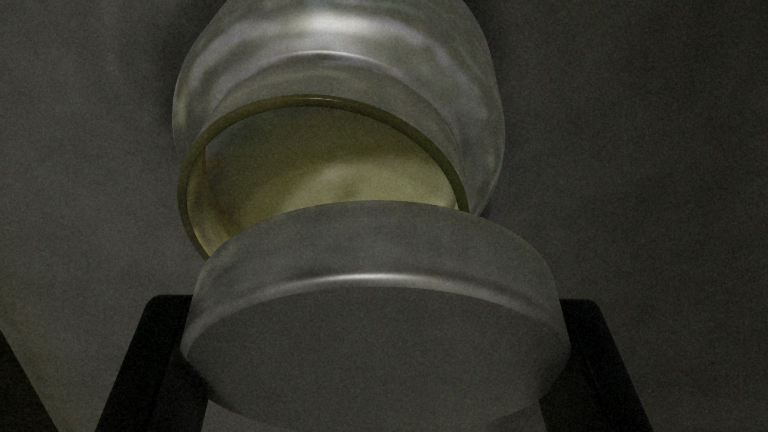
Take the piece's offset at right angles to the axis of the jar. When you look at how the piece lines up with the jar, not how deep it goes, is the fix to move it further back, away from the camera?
No

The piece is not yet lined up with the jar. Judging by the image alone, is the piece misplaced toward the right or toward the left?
Toward the right

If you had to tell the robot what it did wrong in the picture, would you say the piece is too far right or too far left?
I'd say it's too far right.

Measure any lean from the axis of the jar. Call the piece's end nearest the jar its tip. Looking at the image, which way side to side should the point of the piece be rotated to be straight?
Right

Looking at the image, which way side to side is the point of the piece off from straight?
Left

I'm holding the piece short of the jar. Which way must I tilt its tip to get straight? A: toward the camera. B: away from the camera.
B

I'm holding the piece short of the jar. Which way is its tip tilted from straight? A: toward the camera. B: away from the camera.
A
